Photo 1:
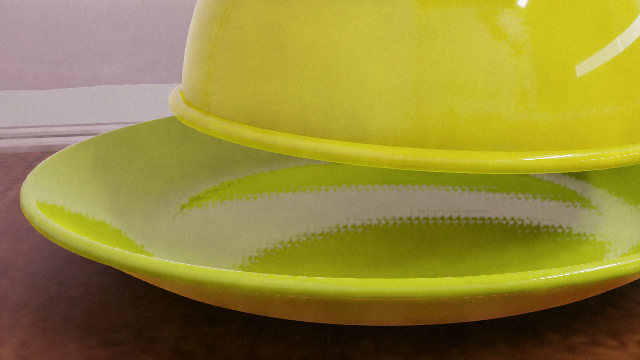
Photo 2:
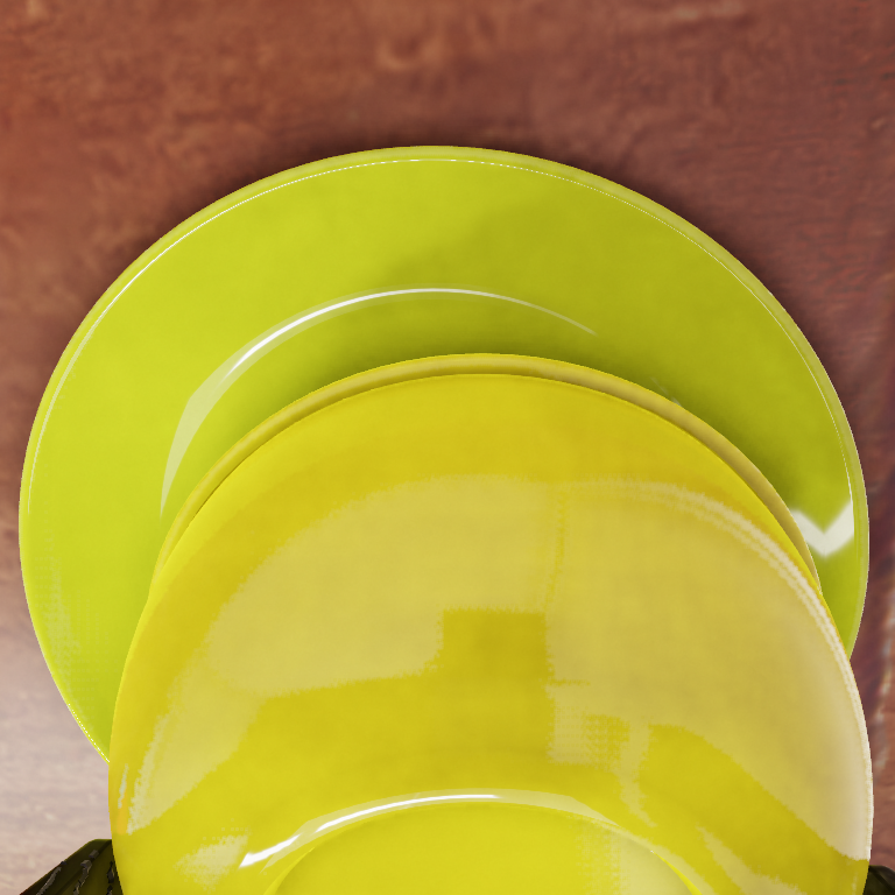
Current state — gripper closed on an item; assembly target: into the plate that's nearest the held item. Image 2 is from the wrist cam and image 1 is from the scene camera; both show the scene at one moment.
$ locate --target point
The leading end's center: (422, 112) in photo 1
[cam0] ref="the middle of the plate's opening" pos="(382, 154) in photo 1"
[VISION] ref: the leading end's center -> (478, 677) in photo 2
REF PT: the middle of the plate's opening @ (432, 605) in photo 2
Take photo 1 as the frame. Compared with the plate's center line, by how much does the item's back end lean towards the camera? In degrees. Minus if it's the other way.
-1
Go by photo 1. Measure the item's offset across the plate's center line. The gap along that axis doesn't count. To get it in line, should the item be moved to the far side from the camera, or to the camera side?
To the camera side, 9.2 mm.
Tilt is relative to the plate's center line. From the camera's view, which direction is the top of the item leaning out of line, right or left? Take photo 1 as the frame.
Right
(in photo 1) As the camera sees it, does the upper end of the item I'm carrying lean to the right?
Yes
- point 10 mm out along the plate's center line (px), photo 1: (382, 110)
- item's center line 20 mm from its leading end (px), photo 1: (428, 25)
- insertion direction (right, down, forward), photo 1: [0.03, 0.97, 0.26]
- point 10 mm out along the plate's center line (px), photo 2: (428, 635)
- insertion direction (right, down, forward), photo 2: [0.04, -0.27, 0.96]
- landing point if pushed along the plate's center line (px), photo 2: (478, 652)
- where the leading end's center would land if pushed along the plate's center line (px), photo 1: (422, 144)
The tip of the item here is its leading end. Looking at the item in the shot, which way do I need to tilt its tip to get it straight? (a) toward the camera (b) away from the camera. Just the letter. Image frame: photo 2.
b
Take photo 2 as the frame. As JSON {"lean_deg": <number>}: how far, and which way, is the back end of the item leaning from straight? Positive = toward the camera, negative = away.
{"lean_deg": -4}
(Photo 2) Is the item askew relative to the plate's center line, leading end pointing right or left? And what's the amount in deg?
left, 1°
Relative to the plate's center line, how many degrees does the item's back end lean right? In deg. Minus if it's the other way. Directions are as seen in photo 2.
1
